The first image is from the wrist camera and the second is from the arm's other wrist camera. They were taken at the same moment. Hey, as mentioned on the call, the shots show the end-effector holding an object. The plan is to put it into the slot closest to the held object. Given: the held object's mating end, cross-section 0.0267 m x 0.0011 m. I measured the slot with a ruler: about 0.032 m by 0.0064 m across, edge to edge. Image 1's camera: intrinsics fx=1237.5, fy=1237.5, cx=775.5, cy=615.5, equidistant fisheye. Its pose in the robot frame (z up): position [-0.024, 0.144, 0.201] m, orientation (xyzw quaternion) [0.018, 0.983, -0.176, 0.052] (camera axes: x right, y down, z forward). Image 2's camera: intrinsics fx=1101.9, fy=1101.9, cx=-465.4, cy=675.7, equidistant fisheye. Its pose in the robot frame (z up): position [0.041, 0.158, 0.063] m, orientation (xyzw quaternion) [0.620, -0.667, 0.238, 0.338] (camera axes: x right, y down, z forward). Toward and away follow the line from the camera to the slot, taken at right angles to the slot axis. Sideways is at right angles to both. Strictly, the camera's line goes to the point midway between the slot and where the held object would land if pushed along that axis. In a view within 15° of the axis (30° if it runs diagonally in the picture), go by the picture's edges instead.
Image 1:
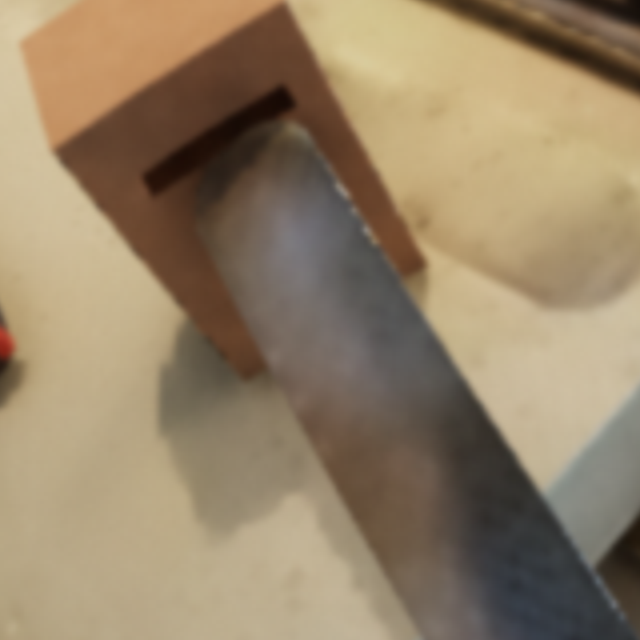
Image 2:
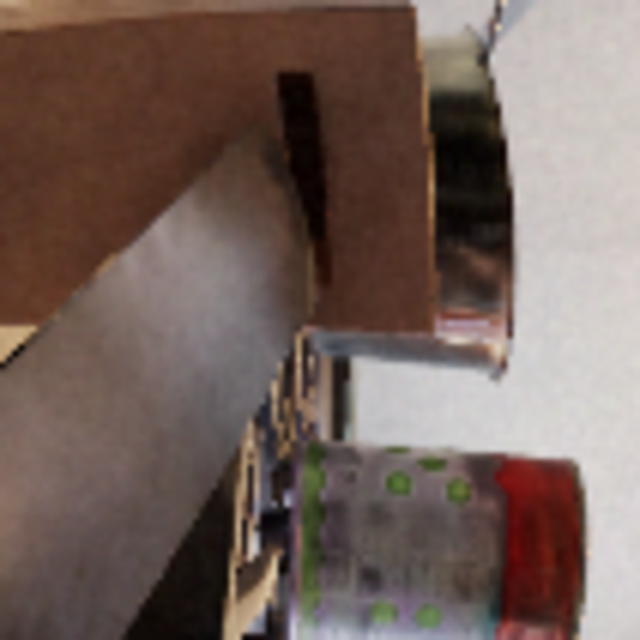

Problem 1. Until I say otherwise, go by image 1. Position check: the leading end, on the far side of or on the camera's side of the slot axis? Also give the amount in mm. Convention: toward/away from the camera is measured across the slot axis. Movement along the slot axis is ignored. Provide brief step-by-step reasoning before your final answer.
Image 1: leading end at [230, 146], slot at [215, 140]
Image 2: leading end at [296, 196], slot at [305, 181]
Let g be the gap along the axis, d the offset away from image 1's camera, and s the offset to the right in image 1
s ≈ 1.9 mm
In image 1 it looks 2.1 mm out along the axis: 0.61 g + 0.8 d - 0.01 s = 2.1
In image 2 it looks -1.5 mm across the axis (right is positive): -1.0 d - 0.03 s = -1.5
Solving: g = 1.6 mm, d = 1.4 mm
Answer: Far side, 1.4 mm
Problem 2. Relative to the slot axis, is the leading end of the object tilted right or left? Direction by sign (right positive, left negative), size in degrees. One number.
-3
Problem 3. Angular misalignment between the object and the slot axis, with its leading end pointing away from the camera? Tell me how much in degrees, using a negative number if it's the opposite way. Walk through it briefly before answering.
Leading end at [230, 146]
50 mm back along its center line: [348, 344]
If it were straight, that would be at [319, 319]
The difference has a component of 40.9 px away from the camera
At about 4.18 px/mm, that's 40.9 / 4.18 = 9.8 mm
Its back end leans asin(9.8 / 50) = 11° that way, so its leading end points towards the camera
Answer: -11
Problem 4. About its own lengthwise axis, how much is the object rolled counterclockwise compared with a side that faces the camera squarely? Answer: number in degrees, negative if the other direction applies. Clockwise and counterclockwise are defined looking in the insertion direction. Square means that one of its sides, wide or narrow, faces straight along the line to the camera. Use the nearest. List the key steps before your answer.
Across its leading end, its midline runs from [200, 173] to [260, 118]
Square to the camera, that would run from [194, 168] to [265, 124]
So it's rolled about 16° counterclockwise
Answer: +16
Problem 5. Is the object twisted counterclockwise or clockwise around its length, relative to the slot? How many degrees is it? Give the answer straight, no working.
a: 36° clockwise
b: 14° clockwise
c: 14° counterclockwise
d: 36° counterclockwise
c
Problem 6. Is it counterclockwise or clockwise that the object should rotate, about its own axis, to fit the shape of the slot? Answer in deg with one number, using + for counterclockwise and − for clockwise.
-14
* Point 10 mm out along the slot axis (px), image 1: [230, 170]
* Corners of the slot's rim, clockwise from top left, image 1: [133, 178], [284, 81], [297, 105], [150, 200]
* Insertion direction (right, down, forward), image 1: [-0.54, -0.76, 0.35]
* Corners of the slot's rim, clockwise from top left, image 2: [270, 71], [314, 70], [334, 287], [293, 285]
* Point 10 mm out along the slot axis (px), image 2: [306, 201]
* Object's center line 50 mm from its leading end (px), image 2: [205, 336]
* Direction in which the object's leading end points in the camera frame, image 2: [0.69, -0.61, 0.39]
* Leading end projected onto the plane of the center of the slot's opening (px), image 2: [296, 192]
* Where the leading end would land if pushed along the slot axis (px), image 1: [227, 141]
